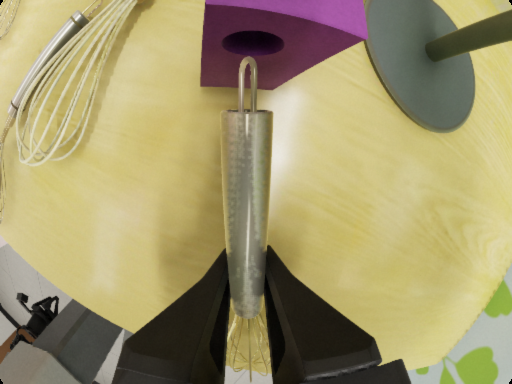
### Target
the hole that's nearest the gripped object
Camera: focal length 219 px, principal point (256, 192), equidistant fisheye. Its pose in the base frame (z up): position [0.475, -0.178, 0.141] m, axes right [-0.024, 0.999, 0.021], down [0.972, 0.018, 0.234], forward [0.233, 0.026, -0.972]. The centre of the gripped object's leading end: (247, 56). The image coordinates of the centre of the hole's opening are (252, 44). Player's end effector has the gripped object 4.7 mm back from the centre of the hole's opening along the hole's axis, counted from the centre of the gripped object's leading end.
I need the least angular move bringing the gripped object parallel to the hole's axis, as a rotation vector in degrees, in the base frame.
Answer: [0, -11, -1]
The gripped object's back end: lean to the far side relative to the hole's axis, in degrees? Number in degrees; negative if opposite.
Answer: 11
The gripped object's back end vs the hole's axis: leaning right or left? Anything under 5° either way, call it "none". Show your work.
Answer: Leading end at (247, 56)
50 mm back along its center line: (246, 195)
If it were straight, that would be at (244, 206)
The difference has a component of 2.0 px right
At about 2.8 px/mm, that's 2.0 / 2.8 = 0.7 mm
Its back end leans asin(0.7 / 50) = 1° that way, so its leading end points left
Answer: none
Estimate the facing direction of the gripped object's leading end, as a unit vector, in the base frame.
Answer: [-0.98, -0.01, 0.20]
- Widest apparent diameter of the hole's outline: 63 px
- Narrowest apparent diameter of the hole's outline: 25 px
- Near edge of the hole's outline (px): (253, 30)
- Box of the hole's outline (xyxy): [221, 30, 284, 55]
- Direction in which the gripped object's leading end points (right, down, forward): [0.02, -0.91, -0.42]
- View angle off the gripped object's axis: 79°
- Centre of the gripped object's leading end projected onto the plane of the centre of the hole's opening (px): (248, 44)
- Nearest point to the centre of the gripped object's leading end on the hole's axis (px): (252, 56)
